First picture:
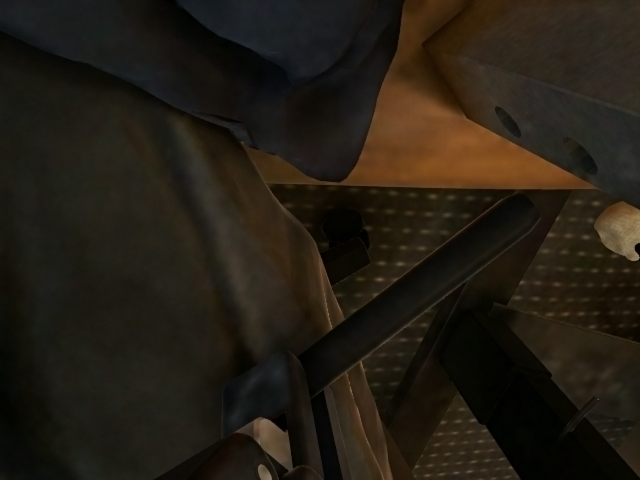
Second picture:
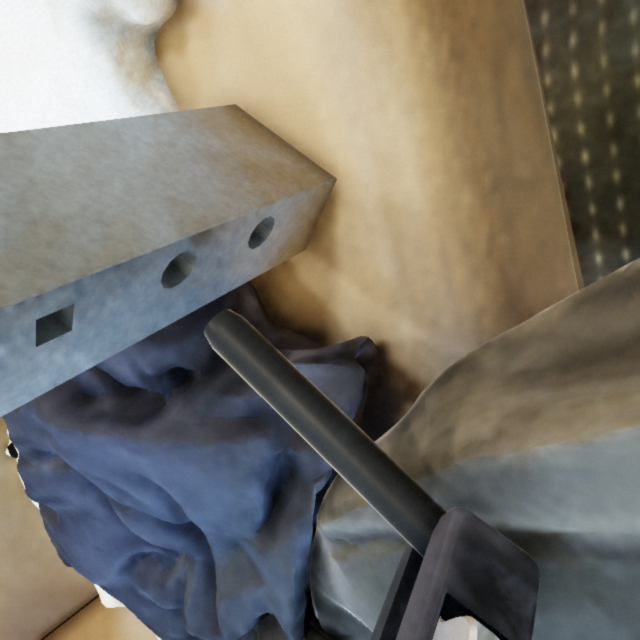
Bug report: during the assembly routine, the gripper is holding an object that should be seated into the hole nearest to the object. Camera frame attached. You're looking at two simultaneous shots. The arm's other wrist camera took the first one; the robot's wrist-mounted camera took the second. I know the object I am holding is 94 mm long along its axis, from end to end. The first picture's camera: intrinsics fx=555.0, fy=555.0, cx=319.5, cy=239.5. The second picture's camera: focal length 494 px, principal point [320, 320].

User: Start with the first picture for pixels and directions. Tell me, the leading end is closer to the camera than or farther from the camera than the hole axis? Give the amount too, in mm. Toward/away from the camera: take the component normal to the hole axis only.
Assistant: Closer, 4.2 mm

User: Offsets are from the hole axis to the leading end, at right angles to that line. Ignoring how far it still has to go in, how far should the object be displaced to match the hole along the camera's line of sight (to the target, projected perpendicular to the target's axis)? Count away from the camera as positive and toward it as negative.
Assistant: +4.2 mm

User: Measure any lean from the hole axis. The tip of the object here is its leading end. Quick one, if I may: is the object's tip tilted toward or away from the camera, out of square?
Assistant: Away

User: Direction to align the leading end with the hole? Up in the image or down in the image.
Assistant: Up

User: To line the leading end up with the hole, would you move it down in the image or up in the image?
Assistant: Up

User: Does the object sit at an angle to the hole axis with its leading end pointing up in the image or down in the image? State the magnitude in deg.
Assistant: 0°

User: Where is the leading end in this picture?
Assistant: [528, 205]

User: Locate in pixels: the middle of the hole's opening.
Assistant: [579, 156]

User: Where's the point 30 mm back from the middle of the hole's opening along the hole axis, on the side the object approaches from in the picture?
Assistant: [486, 228]

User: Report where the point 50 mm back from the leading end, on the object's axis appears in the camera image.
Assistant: [372, 324]

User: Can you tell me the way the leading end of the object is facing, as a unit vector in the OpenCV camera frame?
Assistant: [0.79, -0.61, -0.04]

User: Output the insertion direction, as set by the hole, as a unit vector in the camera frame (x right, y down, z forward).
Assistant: [0.78, -0.62, -0.11]

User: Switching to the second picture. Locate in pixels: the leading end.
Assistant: [217, 322]

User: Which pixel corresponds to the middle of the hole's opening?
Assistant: [179, 269]

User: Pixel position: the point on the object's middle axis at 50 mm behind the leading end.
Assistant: [361, 463]

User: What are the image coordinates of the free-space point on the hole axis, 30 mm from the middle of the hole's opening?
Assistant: [261, 338]

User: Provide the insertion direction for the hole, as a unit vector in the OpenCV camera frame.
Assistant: [-0.76, -0.61, 0.21]

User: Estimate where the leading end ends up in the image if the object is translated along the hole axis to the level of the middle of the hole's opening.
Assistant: [165, 278]

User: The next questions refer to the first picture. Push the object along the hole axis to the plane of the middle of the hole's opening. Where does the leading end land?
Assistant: [589, 158]
